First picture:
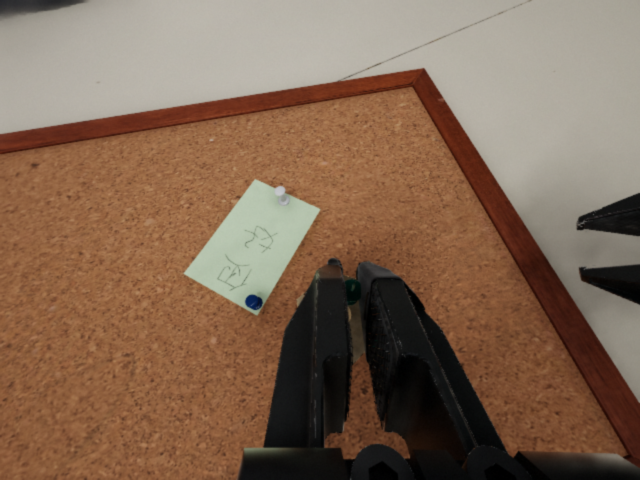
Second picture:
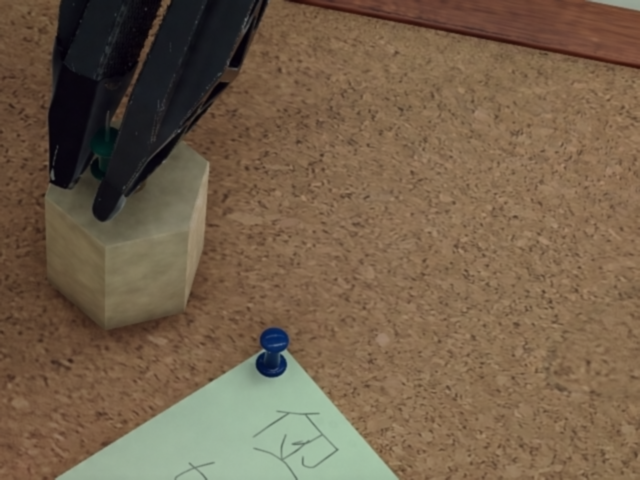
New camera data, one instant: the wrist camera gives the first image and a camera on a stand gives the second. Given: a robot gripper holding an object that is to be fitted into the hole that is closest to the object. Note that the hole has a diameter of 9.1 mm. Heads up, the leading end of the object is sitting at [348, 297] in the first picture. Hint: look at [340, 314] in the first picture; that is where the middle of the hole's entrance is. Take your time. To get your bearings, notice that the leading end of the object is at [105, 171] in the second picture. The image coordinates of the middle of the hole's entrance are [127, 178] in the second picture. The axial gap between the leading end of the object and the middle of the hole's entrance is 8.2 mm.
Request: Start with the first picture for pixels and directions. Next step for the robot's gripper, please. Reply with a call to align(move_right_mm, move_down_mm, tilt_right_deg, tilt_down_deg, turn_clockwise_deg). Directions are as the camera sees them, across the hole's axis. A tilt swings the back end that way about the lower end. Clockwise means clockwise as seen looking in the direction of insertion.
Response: align(-2.9, 5.7, 2, 1, 0)
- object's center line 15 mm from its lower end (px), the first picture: [352, 288]
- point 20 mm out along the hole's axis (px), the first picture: [345, 307]
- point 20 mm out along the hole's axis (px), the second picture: [128, 127]
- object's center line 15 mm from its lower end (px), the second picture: [107, 134]
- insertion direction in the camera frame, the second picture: [-0.08, 0.55, 0.83]
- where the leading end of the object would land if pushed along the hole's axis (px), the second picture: [105, 191]
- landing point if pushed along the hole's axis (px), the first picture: [346, 300]
